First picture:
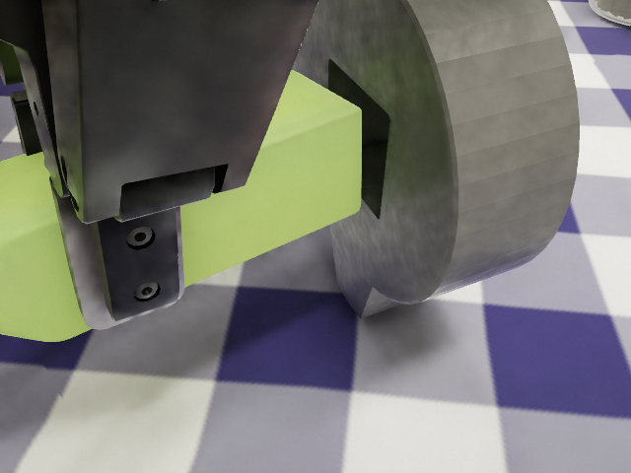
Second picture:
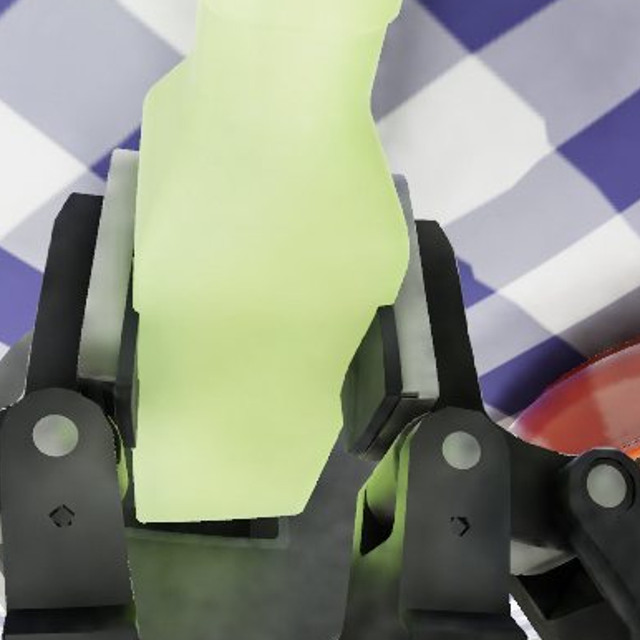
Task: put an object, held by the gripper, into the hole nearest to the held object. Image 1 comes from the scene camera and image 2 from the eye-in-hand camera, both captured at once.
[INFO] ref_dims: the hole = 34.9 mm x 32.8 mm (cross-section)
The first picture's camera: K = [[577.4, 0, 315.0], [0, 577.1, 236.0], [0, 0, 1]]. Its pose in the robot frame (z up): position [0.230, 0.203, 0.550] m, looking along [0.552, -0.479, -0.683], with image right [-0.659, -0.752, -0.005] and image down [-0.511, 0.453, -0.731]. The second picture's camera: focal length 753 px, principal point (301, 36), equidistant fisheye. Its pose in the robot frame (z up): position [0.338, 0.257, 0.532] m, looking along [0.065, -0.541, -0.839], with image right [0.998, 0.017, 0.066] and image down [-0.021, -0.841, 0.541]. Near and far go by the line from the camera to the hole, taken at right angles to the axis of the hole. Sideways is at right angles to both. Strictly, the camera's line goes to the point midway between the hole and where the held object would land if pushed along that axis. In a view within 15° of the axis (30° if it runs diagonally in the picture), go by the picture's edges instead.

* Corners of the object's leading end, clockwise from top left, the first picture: (298, 67), (365, 107), (366, 207), (305, 160)
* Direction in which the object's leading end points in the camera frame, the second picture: [-0.16, 0.84, 0.52]
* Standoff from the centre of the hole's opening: 6 mm
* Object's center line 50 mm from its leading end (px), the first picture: (156, 202)
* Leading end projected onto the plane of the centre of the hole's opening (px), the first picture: (351, 132)
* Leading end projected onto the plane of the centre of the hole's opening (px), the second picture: (205, 468)
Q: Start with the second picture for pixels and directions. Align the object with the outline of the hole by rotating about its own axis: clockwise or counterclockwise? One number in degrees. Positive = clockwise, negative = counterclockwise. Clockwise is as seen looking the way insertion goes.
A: 5
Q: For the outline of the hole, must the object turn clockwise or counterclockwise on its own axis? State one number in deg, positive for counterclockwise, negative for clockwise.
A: -5
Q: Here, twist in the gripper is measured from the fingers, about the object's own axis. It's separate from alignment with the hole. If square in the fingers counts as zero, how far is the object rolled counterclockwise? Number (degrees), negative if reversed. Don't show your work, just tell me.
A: 6
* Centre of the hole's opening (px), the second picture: (196, 464)
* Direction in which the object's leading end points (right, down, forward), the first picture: [0.84, -0.38, 0.39]
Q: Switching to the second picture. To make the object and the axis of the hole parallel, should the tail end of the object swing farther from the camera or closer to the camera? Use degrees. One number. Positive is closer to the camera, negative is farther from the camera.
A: -4
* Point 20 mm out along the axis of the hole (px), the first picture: (285, 155)
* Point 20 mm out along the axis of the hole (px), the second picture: (219, 423)
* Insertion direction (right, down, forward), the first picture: [0.92, -0.28, 0.29]
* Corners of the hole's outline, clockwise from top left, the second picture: (119, 387), (272, 408), (280, 541), (108, 524)
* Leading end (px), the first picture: (332, 137)
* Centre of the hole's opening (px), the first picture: (354, 138)
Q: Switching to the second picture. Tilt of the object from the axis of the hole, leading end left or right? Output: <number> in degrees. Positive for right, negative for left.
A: 8
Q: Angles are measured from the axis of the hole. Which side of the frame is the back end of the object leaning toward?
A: Left
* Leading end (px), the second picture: (212, 457)
